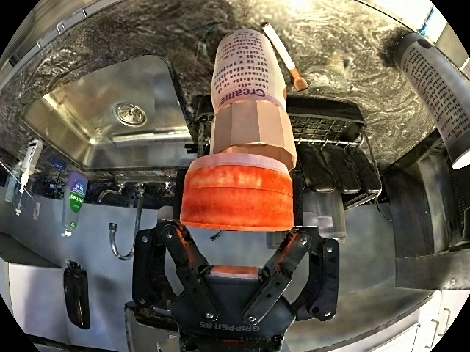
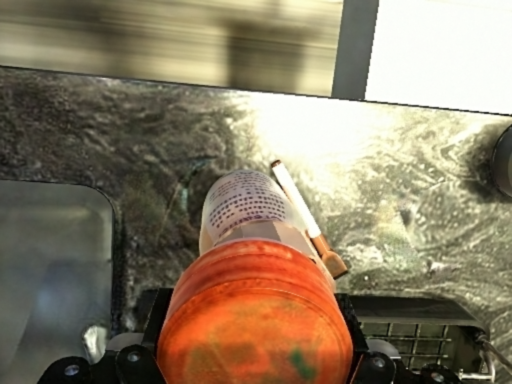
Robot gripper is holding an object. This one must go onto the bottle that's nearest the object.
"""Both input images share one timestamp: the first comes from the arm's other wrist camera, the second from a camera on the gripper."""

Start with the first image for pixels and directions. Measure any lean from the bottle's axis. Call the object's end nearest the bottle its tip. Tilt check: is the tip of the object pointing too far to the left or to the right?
right
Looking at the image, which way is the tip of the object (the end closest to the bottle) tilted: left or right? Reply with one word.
right
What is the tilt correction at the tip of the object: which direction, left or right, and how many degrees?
Left, 3°
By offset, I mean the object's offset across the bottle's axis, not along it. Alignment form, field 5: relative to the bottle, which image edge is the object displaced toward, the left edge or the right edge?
Left edge
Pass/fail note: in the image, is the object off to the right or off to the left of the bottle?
Off to the left
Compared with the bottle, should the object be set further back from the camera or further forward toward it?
Further back
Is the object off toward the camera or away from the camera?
toward the camera
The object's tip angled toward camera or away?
toward
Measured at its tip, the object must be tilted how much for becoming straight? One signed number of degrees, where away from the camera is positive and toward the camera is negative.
+8°
